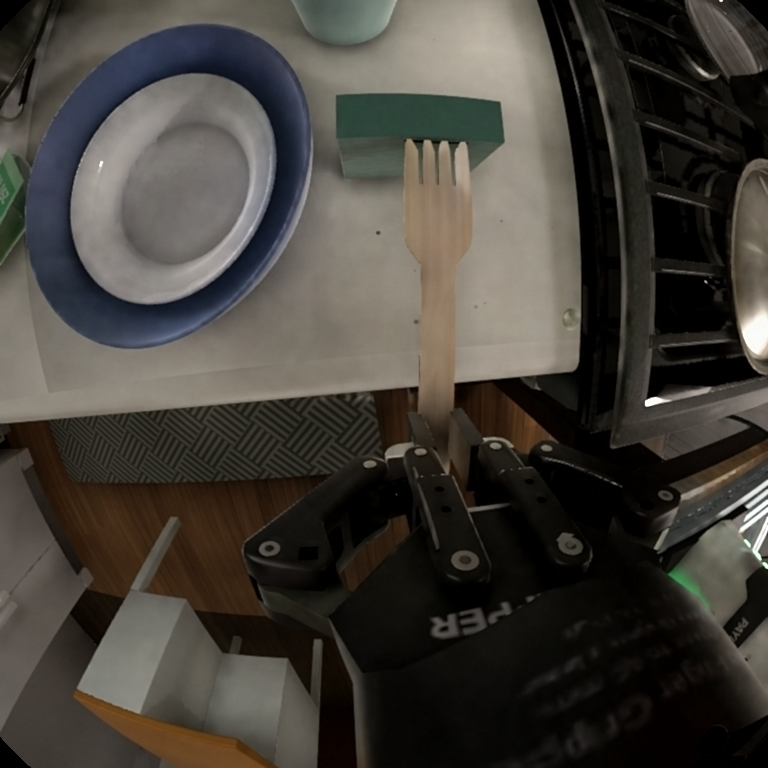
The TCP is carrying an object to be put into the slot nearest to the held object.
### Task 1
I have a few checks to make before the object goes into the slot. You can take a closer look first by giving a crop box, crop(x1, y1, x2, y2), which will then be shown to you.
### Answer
crop(300, 120, 590, 410)
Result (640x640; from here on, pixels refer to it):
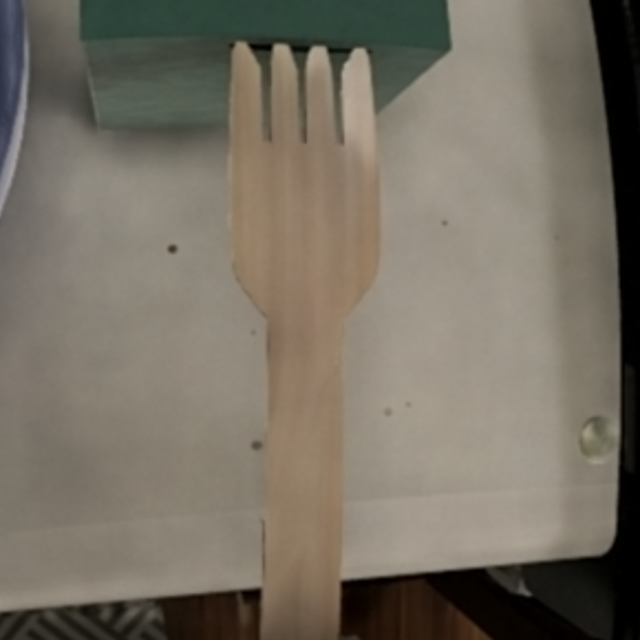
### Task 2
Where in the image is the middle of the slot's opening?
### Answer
(300, 49)
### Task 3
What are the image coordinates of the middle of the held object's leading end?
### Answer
(300, 45)
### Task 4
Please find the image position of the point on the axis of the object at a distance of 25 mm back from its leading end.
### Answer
(304, 170)
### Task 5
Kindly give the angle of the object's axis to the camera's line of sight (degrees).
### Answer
73
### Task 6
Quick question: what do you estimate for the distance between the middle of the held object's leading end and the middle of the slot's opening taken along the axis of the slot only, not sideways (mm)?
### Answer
1.8
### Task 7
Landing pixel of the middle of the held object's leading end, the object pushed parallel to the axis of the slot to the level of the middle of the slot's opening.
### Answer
(299, 37)
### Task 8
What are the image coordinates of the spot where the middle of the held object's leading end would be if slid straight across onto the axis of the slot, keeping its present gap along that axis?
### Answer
(301, 57)
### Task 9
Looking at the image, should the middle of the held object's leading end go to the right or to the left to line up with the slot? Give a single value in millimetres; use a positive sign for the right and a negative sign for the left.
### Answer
0.0
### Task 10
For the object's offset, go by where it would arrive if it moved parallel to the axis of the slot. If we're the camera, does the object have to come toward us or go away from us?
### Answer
away from us
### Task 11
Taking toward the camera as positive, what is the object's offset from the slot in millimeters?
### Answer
6.7 mm
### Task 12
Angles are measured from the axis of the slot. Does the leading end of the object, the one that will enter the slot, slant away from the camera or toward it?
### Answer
toward
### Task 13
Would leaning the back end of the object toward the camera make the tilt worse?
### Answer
No
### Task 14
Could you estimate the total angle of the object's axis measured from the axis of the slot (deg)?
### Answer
4
